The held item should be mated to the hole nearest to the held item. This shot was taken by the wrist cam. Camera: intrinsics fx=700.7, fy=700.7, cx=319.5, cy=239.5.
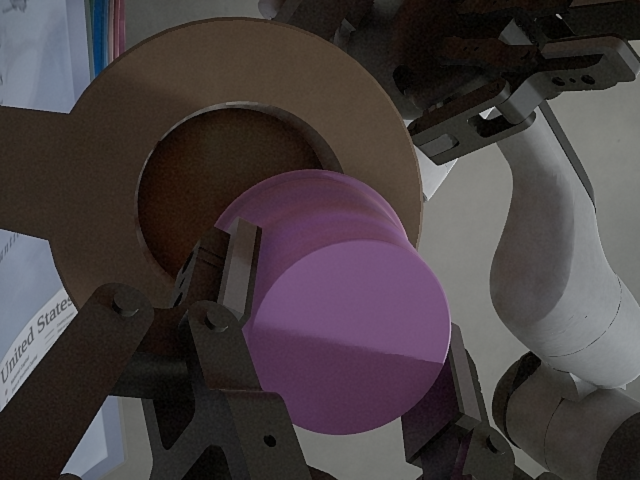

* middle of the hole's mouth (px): [245, 211]
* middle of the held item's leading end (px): [307, 274]
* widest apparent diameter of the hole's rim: 216 px
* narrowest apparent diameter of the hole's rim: 214 px
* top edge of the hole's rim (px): [244, 101]
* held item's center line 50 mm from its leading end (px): [348, 334]
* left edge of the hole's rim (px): [133, 212]
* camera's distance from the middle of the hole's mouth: 22.4 cm
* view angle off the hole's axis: 8 degrees
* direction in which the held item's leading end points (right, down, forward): [-0.22, -0.25, 0.94]
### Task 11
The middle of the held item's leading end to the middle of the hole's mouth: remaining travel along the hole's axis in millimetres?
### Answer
Can't tell exactly from nearly end-on: about 2 to 25 mm. A look from the side would settle it.
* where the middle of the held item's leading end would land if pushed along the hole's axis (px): [302, 271]
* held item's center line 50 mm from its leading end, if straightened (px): [347, 307]
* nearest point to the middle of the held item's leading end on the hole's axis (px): [248, 212]
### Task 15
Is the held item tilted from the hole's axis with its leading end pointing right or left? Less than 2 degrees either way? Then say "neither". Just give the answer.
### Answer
neither
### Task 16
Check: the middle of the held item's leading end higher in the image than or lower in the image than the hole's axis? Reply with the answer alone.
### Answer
lower
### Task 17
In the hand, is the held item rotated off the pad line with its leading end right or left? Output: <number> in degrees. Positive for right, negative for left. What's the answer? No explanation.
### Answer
-1
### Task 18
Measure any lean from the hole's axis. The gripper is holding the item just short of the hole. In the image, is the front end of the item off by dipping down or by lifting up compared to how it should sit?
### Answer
up
